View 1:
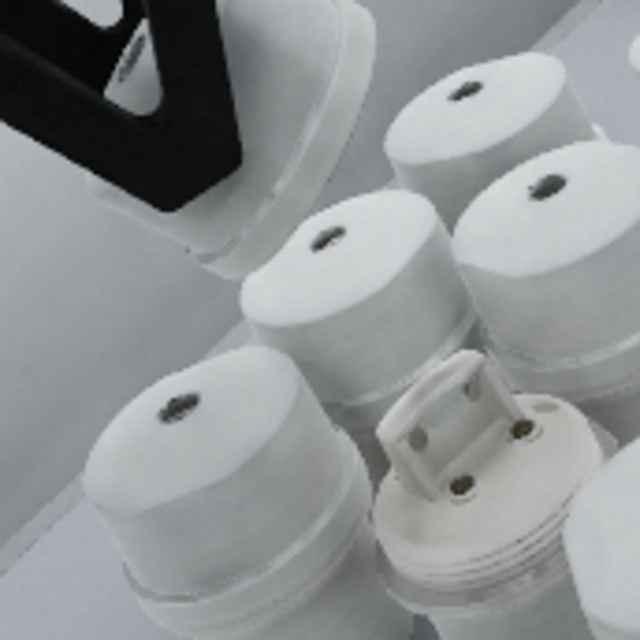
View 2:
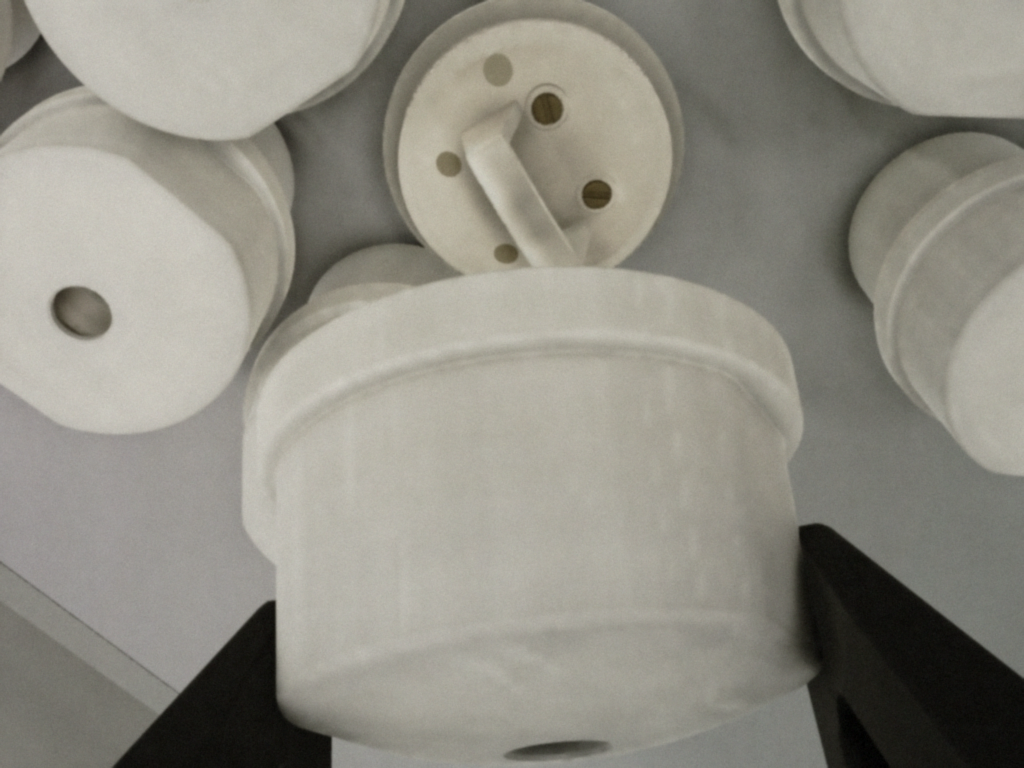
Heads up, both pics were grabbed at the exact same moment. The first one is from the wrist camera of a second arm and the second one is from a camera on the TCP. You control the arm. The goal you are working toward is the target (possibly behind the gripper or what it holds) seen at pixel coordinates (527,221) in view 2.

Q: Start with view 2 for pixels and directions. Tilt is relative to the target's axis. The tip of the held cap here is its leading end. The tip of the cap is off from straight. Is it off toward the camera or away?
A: toward

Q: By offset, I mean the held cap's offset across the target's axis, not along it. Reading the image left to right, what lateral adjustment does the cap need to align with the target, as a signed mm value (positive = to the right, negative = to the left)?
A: +2.1 mm

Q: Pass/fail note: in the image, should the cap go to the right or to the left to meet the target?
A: To the right

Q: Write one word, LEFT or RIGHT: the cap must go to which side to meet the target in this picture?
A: RIGHT
